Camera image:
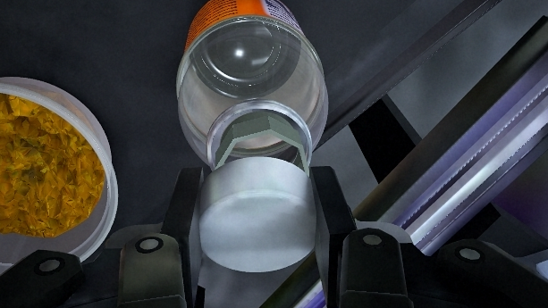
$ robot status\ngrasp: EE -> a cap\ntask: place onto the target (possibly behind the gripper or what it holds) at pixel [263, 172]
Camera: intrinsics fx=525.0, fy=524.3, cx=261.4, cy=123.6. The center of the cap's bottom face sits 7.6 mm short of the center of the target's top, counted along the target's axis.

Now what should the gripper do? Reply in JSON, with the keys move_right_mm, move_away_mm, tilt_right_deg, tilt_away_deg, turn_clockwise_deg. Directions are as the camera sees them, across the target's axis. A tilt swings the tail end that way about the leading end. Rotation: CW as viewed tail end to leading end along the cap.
{"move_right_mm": 2.9, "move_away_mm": -4.3, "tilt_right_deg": 2, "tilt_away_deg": -15, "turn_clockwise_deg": 0}
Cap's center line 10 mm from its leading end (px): x=258, y=226
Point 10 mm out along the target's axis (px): x=265, y=190
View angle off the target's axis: 30.0°
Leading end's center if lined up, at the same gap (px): x=265, y=185
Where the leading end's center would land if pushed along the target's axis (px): x=255, y=185
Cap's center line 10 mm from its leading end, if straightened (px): x=258, y=219
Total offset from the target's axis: 5 mm
